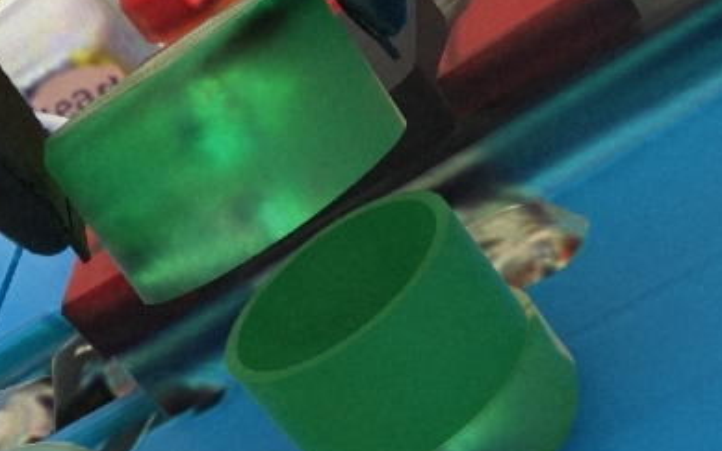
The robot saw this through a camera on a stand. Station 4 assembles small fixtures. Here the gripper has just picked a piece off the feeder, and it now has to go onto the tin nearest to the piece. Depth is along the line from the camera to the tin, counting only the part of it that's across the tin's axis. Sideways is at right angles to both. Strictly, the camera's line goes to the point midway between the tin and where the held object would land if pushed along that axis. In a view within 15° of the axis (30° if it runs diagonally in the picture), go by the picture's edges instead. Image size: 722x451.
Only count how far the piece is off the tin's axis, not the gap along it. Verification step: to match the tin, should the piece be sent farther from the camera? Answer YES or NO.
NO

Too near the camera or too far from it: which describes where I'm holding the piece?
Too far from it.

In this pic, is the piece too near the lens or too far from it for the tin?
Too far

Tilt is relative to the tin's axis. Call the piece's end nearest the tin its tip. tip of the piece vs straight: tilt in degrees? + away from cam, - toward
-10.3°

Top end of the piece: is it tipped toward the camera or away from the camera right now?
away

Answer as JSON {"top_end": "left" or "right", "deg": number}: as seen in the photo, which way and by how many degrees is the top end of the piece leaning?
{"top_end": "right", "deg": 4.4}

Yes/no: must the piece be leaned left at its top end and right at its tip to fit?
yes
